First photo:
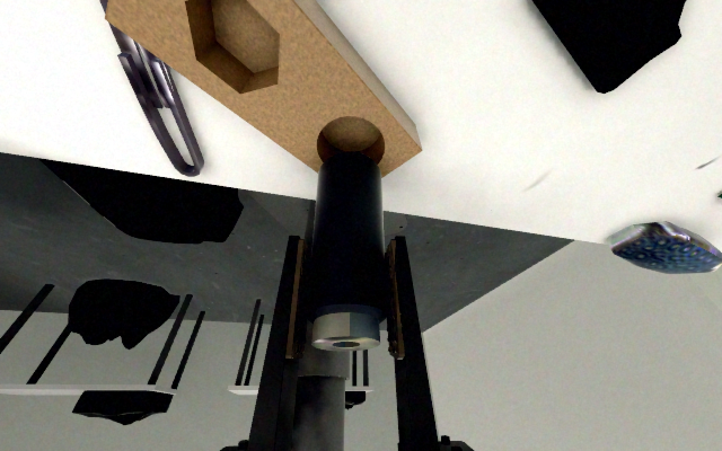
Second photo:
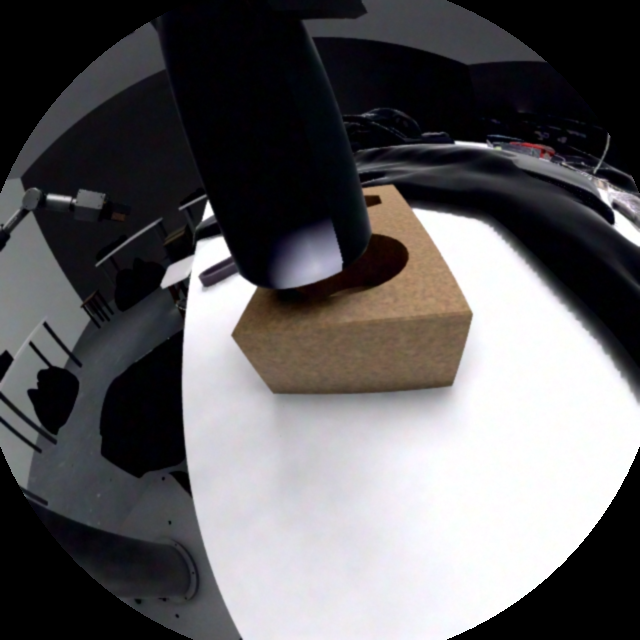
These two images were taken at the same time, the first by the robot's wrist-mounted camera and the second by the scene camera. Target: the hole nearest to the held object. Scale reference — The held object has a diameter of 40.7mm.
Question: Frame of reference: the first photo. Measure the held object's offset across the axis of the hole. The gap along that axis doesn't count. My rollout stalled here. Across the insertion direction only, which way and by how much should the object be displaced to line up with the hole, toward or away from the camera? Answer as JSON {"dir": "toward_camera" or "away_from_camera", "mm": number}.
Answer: {"dir": "toward_camera", "mm": 13.8}
